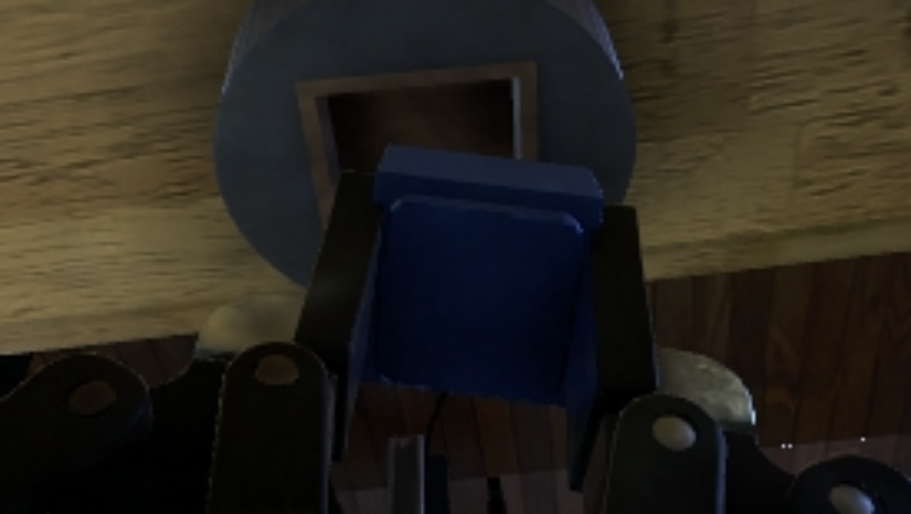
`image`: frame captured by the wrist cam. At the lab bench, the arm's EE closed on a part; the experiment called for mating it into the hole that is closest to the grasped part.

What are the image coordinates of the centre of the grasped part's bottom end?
(476, 252)
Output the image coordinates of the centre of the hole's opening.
(424, 168)
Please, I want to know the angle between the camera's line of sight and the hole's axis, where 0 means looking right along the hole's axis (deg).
36.6°
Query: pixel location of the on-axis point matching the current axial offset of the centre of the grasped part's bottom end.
(428, 240)
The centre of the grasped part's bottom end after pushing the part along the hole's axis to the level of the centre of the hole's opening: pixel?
(469, 180)
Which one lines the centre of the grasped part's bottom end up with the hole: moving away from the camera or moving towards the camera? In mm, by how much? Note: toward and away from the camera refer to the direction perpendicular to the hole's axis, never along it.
Towards, 3.2 mm
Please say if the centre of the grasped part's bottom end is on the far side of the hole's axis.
Yes
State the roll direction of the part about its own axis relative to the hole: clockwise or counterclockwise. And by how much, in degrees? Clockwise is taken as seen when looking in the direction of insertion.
Clockwise, 10.8°
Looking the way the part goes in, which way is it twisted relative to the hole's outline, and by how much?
Clockwise, 10.8°
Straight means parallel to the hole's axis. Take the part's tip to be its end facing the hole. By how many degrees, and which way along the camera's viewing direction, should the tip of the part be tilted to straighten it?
24.1° toward the camera
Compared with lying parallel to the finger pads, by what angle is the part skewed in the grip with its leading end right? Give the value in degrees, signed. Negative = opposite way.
0.0
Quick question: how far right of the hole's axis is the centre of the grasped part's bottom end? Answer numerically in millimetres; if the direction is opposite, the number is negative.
7.5
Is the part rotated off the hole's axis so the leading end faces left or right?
Right
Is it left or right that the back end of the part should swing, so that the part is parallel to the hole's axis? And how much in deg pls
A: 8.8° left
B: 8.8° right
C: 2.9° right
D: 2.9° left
C
